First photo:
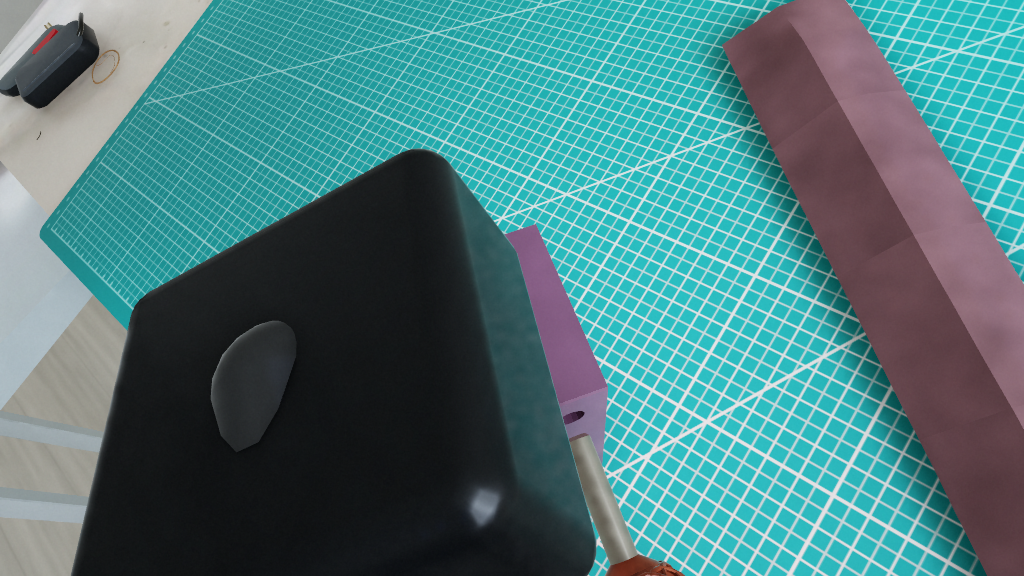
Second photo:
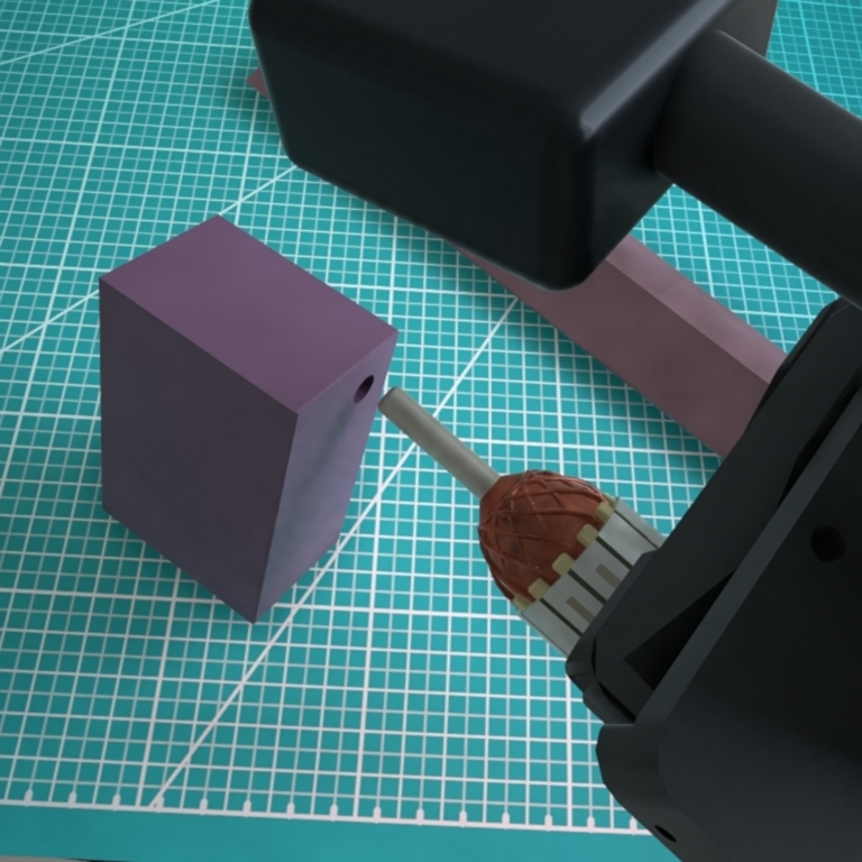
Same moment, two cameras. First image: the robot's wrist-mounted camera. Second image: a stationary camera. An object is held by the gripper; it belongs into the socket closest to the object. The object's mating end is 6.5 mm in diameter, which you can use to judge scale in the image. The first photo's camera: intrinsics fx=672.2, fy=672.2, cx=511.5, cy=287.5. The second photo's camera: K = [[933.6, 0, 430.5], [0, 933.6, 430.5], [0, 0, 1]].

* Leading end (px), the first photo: (575, 436)
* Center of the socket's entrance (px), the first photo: (570, 418)
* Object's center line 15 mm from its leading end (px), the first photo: (600, 499)
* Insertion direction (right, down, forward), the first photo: [-0.32, -0.80, 0.50]
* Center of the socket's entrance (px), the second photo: (363, 389)
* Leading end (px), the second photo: (385, 395)
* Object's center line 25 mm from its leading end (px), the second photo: (477, 476)
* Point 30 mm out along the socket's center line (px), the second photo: (481, 468)
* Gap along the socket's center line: 6 mm
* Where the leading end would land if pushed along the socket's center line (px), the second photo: (363, 381)
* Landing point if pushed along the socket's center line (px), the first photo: (566, 415)

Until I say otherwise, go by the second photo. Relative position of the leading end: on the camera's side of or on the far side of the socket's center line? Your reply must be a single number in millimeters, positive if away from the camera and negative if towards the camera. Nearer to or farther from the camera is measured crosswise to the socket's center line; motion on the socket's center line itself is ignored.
-3

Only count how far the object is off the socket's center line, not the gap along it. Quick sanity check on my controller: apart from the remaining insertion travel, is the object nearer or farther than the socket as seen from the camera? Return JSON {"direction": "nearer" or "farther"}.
{"direction": "nearer"}

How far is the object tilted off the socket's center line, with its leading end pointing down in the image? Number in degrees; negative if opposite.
-8

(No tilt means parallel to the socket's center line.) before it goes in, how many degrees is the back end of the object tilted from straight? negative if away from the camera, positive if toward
-10°

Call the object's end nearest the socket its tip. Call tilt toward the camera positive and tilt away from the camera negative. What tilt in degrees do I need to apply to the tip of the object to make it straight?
-10°

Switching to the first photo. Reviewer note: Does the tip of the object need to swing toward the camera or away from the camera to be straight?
The tip needs to swing 13° away from the camera.
